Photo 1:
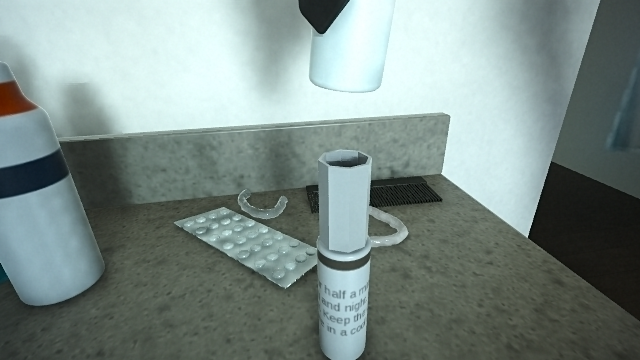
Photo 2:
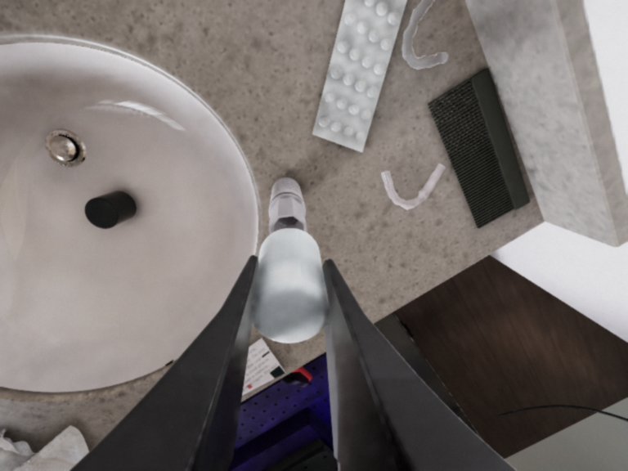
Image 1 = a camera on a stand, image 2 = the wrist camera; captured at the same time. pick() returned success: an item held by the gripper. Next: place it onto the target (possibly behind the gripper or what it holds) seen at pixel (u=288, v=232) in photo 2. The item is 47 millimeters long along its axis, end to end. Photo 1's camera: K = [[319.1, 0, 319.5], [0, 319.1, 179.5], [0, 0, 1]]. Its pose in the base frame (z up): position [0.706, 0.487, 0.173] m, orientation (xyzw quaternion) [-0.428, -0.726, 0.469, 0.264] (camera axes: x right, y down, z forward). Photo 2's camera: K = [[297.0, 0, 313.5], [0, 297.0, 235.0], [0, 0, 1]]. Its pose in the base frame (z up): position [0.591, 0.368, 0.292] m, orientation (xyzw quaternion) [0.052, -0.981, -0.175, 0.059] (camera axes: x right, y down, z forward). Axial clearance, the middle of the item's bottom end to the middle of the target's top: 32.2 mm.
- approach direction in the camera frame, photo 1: [0.02, 0.91, 0.42]
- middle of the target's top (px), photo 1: (345, 158)
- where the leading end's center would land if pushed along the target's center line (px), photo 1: (343, 157)
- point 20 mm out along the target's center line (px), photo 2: (288, 245)
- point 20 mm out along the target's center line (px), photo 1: (345, 114)
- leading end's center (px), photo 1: (344, 85)
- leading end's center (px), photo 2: (289, 252)
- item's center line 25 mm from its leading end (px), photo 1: (352, 17)
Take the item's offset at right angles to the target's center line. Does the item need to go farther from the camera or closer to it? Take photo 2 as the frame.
Farther from the camera, by 1 mm.
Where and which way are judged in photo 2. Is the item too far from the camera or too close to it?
Too close to the camera, by 1 mm.
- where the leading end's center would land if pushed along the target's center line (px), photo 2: (288, 231)
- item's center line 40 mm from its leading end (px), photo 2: (290, 305)
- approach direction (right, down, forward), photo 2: [-0.10, -0.35, 0.93]
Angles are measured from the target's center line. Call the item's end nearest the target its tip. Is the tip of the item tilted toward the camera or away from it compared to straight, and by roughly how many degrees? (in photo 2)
Toward the camera, 7°
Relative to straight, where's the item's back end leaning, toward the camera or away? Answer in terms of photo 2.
It's leaning away from the camera.
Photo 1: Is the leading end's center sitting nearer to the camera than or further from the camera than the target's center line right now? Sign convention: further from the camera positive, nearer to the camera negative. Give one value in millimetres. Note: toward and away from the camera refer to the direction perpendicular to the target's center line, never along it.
0
